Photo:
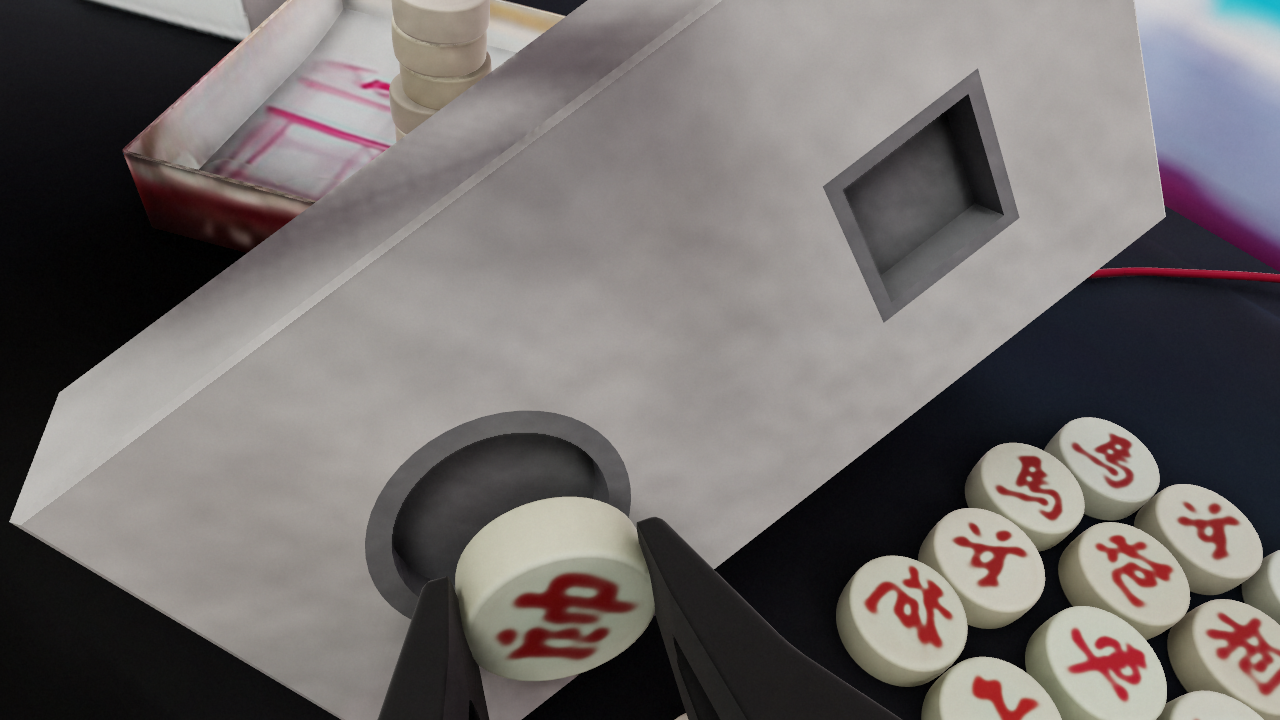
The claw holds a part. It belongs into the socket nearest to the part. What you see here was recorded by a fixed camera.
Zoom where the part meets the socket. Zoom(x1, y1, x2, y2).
zoom(280, 220, 750, 690)
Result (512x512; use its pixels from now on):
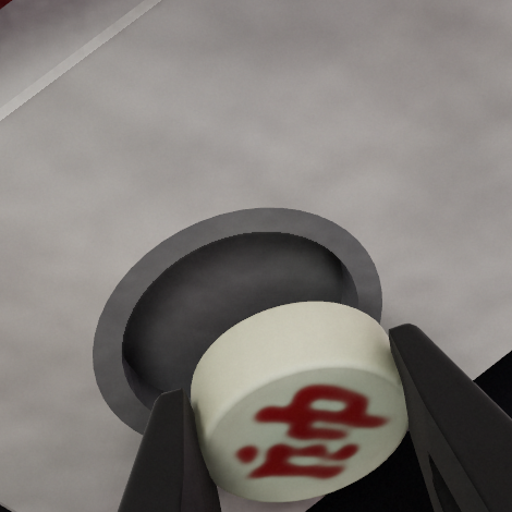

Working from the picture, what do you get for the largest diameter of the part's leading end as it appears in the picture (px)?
206

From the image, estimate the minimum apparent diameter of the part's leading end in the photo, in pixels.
133

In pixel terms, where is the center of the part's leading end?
(293, 372)

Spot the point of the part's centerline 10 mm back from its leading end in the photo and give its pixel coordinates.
(308, 435)

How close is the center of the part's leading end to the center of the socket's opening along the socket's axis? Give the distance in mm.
4 mm

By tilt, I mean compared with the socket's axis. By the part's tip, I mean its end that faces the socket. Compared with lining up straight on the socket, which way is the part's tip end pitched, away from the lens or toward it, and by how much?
Toward the lens, 6°

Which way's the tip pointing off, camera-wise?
Toward the camera.

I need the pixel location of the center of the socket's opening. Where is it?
(246, 335)

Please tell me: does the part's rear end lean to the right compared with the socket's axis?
no

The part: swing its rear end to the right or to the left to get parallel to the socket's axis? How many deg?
8 degrees right

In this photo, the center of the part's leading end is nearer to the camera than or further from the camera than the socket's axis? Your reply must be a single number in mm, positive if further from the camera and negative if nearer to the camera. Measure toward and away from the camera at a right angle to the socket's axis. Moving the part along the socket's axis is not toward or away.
6

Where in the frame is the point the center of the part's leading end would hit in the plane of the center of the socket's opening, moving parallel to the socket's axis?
(284, 353)

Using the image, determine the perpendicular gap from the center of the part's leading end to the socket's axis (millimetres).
7
